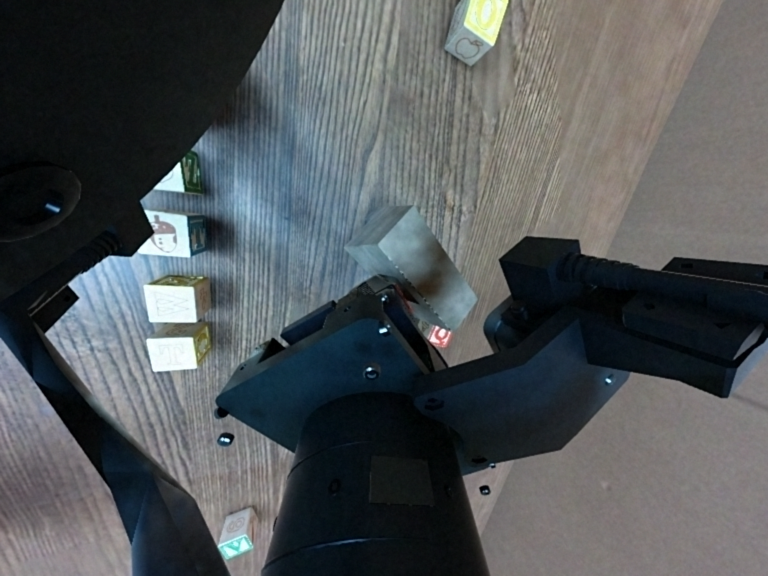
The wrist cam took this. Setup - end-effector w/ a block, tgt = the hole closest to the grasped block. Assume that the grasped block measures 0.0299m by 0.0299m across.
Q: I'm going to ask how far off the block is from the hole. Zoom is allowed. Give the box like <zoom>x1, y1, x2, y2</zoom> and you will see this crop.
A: <zoom>340, 240, 440, 340</zoom>
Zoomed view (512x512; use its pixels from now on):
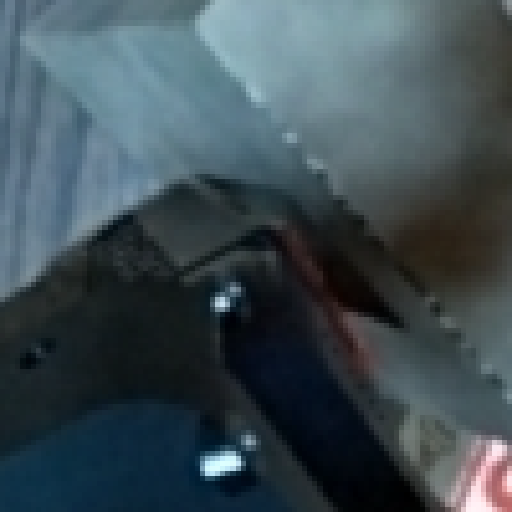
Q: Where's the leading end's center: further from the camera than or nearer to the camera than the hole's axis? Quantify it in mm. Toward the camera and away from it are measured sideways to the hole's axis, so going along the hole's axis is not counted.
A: Can't tell exactly from this view: somewhere between 9.0 mm nearer and 4.0 mm further. A closer look or another angle would help.
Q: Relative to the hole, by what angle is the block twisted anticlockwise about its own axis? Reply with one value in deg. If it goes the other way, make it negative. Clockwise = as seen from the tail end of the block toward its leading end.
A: -7
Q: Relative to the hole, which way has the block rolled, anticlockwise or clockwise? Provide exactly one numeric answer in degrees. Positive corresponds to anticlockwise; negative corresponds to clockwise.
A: -7
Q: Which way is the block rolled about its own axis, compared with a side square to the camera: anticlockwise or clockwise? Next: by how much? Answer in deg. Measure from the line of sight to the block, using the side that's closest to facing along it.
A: clockwise, 35 degrees
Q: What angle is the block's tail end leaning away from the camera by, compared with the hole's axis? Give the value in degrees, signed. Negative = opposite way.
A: -1
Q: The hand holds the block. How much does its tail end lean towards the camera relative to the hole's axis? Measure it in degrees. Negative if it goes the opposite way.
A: 1
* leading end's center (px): (278, 267)
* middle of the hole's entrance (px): (294, 248)
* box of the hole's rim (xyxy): [186, 171, 411, 332]
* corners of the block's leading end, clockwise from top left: (182, 170), (288, 218), (380, 368), (270, 305)
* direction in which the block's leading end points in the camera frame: [0.73, -0.65, 0.23]
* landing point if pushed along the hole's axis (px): (298, 243)
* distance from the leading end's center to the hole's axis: 3.8 mm
